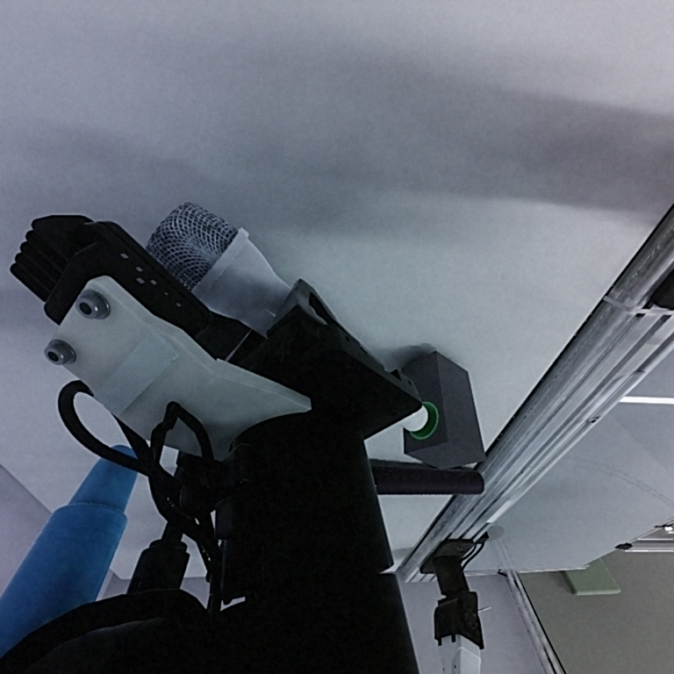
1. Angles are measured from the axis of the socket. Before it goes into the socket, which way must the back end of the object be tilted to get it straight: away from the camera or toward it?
The back end must be tilted 6° away from the camera.
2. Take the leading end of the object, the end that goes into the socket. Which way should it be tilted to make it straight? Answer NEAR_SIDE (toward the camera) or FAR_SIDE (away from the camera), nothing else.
NEAR_SIDE
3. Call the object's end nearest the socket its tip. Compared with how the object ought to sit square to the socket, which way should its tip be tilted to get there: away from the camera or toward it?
Toward it
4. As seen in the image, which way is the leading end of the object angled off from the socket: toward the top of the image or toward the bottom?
bottom
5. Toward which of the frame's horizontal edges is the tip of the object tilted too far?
Toward the bottom edge
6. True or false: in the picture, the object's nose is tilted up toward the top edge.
False
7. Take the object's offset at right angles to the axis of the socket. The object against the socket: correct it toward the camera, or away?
away
